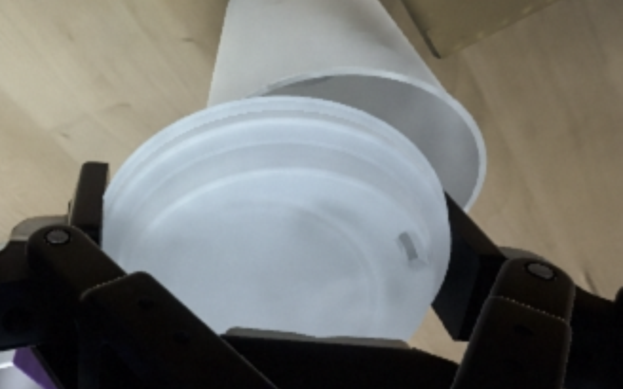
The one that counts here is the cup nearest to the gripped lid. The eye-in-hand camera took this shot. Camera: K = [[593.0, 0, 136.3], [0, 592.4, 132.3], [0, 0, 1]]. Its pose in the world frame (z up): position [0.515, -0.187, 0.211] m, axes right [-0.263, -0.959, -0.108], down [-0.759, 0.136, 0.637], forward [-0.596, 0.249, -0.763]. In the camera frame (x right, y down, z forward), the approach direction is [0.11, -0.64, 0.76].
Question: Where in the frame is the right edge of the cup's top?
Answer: (487, 170)
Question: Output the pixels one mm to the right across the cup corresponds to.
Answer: 3.9
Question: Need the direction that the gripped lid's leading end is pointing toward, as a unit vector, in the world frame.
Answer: [-0.16, 0.10, -0.98]
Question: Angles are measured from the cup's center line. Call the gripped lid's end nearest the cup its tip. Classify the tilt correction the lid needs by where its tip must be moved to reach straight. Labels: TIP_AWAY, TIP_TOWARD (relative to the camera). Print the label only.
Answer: TIP_TOWARD
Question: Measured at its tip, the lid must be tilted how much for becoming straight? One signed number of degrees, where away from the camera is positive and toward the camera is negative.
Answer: -9°
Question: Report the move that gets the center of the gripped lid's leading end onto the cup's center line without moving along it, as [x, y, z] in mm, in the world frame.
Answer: [-5.5, -17.8, 0.0]
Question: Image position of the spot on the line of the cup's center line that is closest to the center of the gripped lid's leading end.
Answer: (344, 258)
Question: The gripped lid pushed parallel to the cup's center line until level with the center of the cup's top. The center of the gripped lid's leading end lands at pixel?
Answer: (260, 180)
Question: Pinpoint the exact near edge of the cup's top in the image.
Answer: (319, 70)
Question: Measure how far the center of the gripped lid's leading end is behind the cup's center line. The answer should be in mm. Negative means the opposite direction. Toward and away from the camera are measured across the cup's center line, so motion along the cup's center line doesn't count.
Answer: -5.4
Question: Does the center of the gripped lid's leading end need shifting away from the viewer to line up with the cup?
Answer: Yes
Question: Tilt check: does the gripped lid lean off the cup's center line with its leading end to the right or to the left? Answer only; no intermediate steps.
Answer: Left
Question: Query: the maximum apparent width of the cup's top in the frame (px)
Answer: 299 px
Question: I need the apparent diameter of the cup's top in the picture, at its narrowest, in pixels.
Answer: 204 px
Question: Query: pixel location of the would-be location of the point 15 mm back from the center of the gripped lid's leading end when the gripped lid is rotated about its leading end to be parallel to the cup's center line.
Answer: (269, 304)
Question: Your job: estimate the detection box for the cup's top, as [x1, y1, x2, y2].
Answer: [187, 68, 486, 274]
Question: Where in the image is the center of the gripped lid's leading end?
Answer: (265, 250)
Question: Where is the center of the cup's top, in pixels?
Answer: (330, 186)
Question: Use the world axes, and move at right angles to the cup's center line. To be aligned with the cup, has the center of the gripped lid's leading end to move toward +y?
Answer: No
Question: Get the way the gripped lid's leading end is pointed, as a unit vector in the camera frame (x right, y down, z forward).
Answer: [0.05, -0.49, 0.87]
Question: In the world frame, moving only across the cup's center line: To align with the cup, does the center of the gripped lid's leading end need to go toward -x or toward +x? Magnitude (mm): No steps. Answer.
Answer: -x, 5.5 mm
